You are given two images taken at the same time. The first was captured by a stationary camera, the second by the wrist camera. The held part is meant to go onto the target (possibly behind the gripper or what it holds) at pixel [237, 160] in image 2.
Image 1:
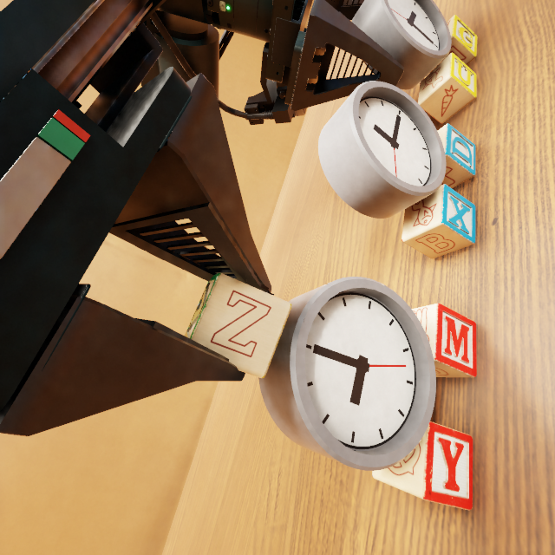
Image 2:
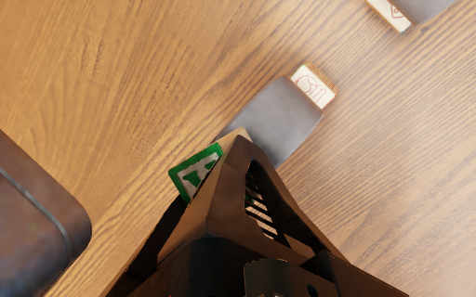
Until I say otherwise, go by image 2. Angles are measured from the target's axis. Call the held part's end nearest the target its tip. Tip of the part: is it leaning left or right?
Right.
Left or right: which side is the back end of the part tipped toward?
Left
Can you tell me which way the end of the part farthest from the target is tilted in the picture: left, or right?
Left
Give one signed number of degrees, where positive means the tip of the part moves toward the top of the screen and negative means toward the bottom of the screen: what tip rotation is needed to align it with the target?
2.8
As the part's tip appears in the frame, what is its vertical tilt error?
Tip tilted down
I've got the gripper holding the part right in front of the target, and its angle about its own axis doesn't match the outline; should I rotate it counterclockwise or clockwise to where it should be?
Rotate it 15.0° counterclockwise.
